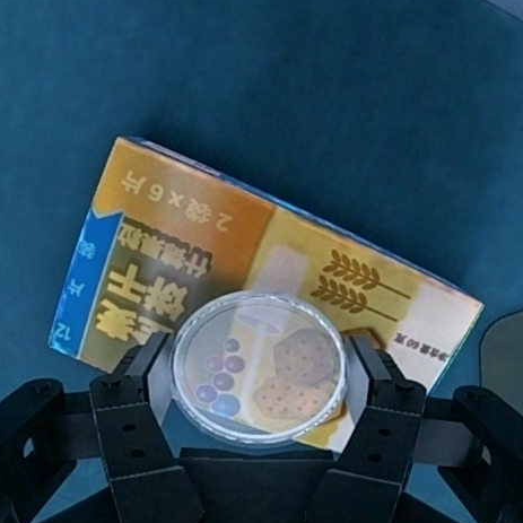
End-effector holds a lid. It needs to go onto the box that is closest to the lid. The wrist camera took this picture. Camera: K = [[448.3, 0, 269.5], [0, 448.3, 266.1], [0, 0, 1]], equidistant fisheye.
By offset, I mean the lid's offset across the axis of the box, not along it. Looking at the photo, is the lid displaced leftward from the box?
Yes
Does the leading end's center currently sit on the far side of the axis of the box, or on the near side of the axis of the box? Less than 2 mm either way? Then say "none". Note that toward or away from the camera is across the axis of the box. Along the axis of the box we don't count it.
Far side
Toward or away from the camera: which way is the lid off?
Away from the camera
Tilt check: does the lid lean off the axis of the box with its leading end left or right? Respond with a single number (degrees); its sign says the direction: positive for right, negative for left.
1
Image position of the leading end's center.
[258, 371]
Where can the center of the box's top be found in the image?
[263, 329]
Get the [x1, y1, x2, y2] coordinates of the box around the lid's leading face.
[170, 289, 346, 438]
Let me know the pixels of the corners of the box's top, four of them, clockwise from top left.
[111, 133], [485, 302], [377, 467], [46, 345]
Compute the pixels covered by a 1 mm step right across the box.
2.8
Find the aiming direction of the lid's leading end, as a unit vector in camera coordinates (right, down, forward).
[-0.01, -0.32, 0.95]
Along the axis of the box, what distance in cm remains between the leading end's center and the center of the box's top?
1.54 cm
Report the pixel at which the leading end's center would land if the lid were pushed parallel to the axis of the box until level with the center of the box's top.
[258, 350]
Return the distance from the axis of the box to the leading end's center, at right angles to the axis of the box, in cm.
0.89 cm
